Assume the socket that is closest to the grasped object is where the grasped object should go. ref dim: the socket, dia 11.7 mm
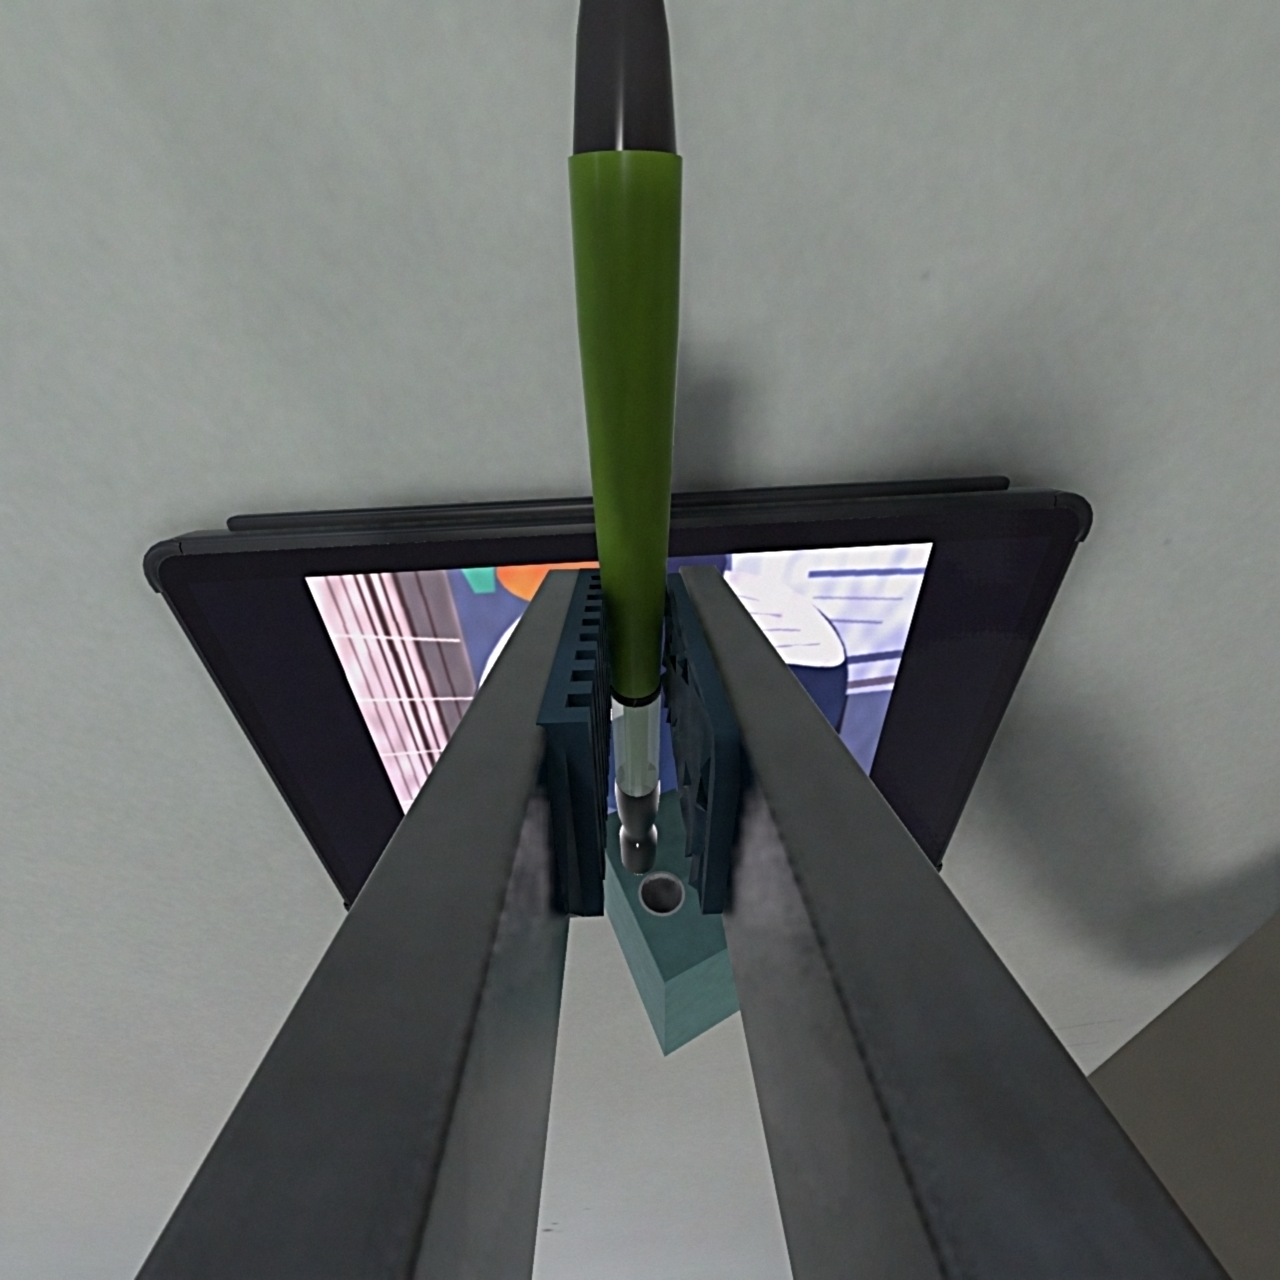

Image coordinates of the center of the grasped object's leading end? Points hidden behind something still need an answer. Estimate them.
(638, 858)
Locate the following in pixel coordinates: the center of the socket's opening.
(661, 892)
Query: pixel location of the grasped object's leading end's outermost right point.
(656, 858)
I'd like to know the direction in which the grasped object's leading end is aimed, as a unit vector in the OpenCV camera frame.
[0.01, 0.75, 0.66]
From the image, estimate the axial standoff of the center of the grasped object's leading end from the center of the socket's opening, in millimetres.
14.7
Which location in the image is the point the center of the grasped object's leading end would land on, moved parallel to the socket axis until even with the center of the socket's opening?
(640, 891)
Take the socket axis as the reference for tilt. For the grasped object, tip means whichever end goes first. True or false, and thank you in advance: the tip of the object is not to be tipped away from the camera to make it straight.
True
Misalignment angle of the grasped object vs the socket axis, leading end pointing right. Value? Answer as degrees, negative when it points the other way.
-1
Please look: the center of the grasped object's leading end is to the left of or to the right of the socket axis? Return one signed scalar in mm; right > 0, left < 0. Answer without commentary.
-6.2
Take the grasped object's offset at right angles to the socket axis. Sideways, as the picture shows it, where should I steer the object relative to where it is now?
Further right
